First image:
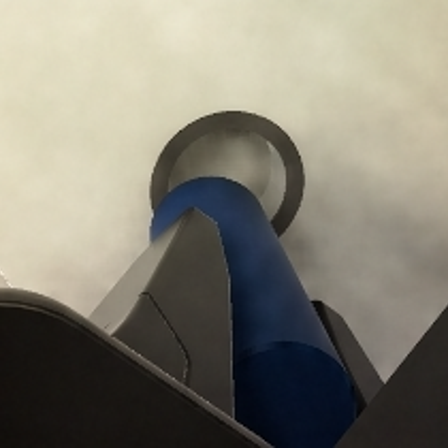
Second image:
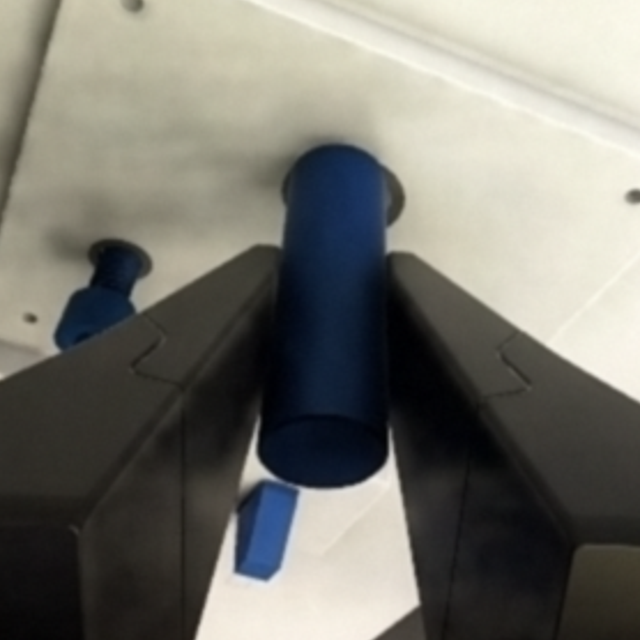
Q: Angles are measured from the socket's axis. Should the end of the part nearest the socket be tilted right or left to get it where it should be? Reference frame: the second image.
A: right
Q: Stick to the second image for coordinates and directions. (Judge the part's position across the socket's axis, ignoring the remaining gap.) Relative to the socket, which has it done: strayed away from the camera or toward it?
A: toward
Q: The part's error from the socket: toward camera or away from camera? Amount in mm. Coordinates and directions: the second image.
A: Toward camera, 6.3 mm.
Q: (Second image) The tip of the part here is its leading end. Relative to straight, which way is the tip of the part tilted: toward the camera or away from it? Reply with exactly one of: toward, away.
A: away
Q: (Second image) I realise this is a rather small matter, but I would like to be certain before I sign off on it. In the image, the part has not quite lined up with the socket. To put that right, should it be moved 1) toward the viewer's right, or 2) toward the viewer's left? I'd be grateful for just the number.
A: 1
